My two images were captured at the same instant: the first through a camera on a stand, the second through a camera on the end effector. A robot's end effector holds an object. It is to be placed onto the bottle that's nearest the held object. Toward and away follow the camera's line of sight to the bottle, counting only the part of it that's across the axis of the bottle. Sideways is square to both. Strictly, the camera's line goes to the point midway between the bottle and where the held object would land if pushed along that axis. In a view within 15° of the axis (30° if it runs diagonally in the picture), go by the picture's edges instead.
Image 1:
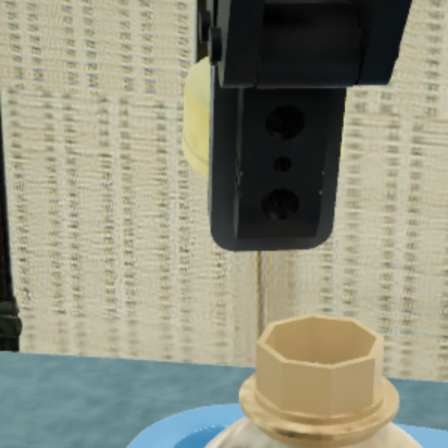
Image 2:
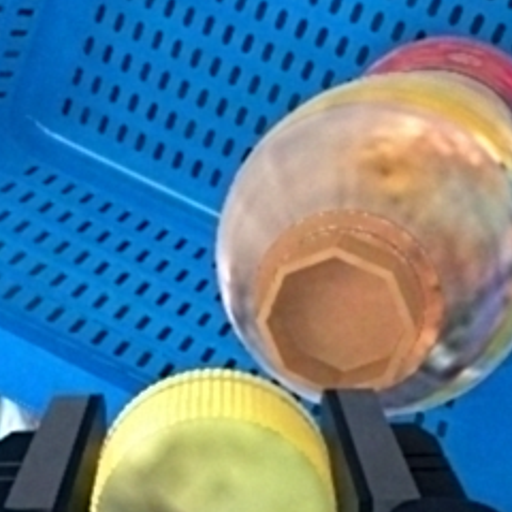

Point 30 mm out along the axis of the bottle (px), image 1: x=325, y=192

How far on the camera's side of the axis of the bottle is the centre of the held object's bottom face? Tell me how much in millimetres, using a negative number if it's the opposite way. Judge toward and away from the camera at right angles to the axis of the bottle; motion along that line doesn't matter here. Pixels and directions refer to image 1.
-8.3

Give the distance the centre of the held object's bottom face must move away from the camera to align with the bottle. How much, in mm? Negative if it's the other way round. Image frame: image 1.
-8.3
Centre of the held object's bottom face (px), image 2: x=214, y=478
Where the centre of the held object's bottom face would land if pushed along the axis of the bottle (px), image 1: x=260, y=320
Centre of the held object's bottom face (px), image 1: x=262, y=147
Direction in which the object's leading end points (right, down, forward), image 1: [-0.05, 0.76, 0.65]
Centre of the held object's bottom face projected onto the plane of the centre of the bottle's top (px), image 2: x=272, y=384
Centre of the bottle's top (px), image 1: x=320, y=339

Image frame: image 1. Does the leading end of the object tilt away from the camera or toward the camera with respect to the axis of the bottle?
Away

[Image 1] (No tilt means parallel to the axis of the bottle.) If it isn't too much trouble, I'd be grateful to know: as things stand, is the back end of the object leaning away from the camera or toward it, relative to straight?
Toward
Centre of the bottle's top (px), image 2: x=334, y=325
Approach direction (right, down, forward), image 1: [-0.02, 0.91, 0.42]
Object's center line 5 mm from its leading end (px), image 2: x=214, y=495

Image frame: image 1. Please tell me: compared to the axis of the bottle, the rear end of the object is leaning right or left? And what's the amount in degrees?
Right, 2°

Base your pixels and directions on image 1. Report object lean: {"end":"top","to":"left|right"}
{"end":"top","to":"right"}

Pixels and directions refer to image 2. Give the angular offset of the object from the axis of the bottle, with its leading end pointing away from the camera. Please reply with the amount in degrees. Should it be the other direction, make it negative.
7

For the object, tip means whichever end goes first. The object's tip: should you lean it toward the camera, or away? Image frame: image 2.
toward
